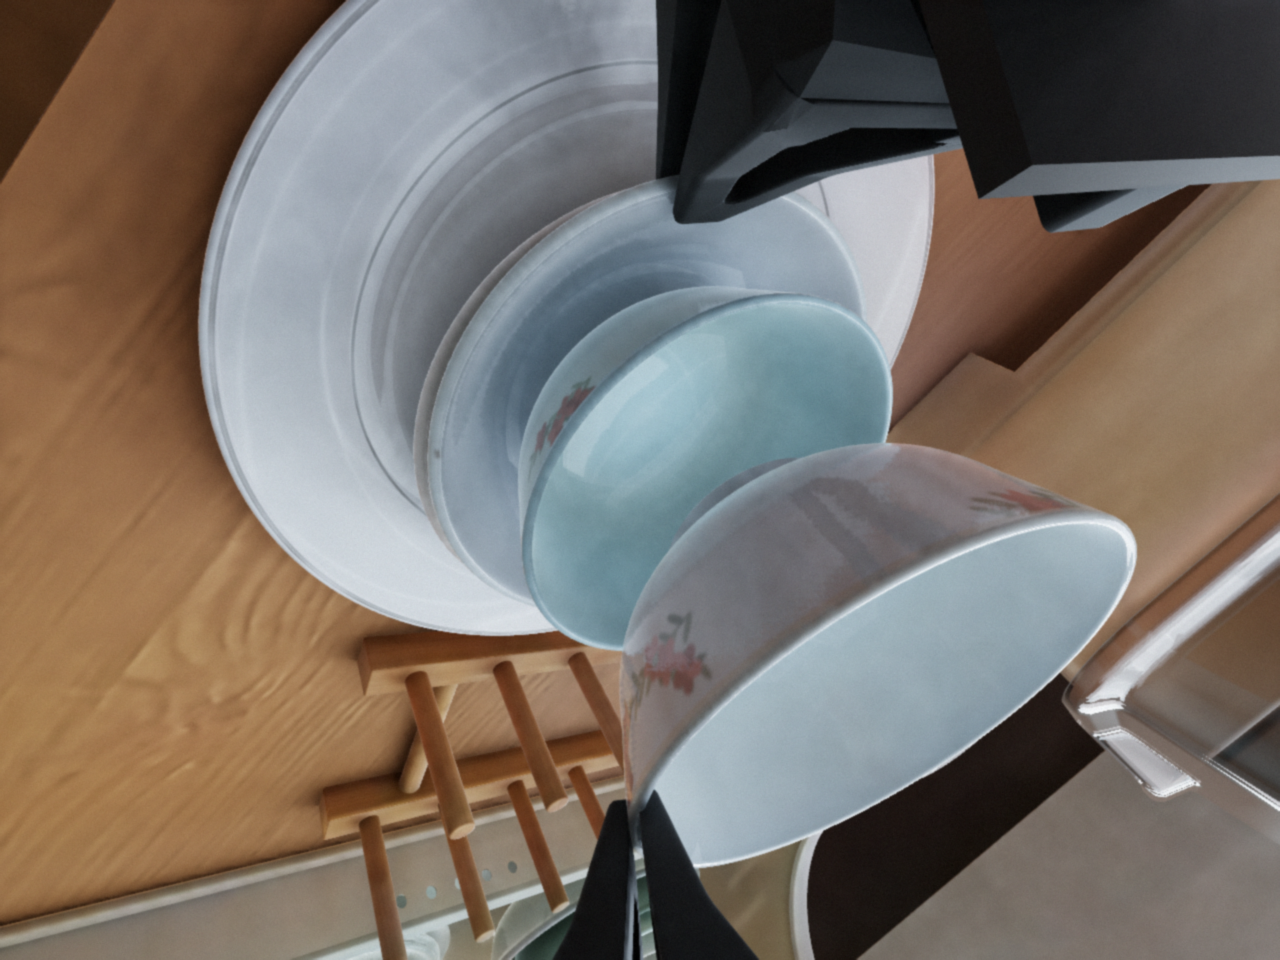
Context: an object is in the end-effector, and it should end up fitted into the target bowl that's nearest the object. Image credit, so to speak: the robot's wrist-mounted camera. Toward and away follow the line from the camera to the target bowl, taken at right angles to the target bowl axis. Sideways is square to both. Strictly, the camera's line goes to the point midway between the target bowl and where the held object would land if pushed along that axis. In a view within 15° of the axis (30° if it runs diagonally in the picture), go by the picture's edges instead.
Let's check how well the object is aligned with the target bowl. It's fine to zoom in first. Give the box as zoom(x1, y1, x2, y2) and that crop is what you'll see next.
zoom(420, 230, 1060, 870)
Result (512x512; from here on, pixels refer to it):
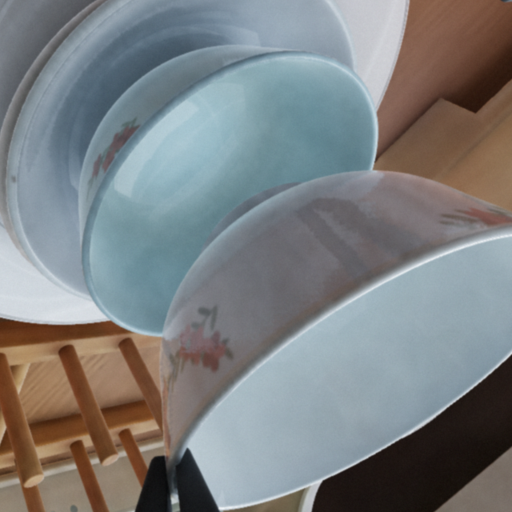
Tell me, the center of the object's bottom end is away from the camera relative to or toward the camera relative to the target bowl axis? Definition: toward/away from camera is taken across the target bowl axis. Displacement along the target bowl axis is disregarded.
Away
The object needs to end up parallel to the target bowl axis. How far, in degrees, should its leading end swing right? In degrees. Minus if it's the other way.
-5
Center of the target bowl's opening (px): (243, 213)
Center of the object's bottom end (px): (267, 241)
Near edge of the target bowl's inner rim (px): (160, 120)
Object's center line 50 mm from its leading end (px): (358, 369)
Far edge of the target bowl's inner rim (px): (296, 272)
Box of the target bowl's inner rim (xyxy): [91, 60, 373, 327]
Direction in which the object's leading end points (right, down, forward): [-0.37, -0.63, 0.68]
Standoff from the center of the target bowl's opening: 11.7 mm
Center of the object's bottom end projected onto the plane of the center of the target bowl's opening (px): (248, 220)
